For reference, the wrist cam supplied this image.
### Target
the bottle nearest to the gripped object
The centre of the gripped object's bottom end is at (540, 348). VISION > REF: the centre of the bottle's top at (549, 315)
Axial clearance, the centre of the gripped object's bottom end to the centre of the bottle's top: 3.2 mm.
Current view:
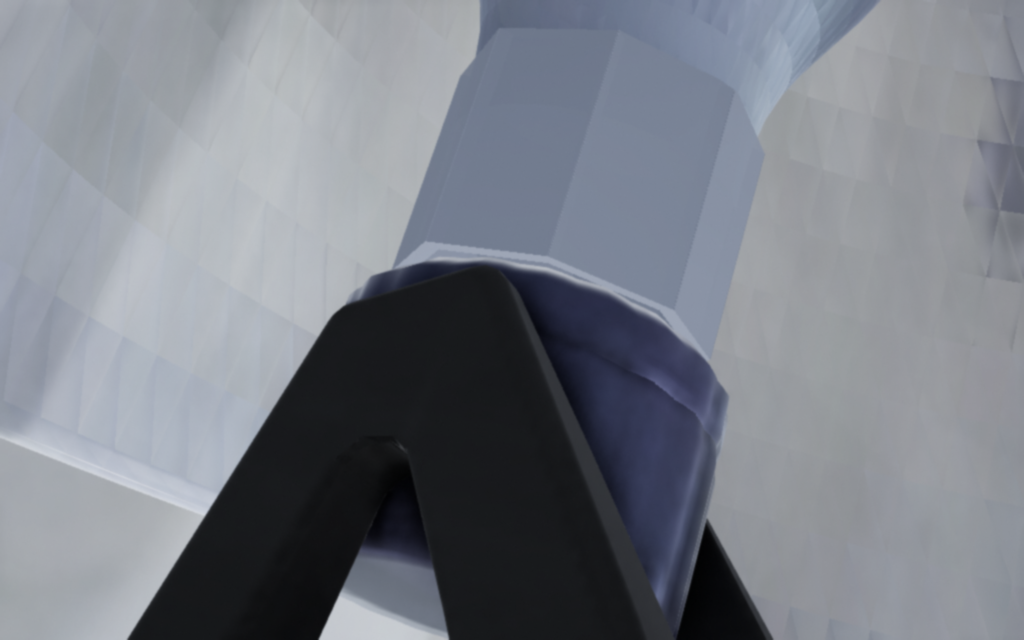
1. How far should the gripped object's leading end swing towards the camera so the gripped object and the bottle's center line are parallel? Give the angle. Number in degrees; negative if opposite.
+9
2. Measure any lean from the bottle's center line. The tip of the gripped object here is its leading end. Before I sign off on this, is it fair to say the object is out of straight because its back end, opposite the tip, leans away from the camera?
No
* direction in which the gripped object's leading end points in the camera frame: [0.28, -0.86, 0.42]
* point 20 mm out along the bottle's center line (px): (482, 531)
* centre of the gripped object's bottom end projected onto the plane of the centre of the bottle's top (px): (550, 316)
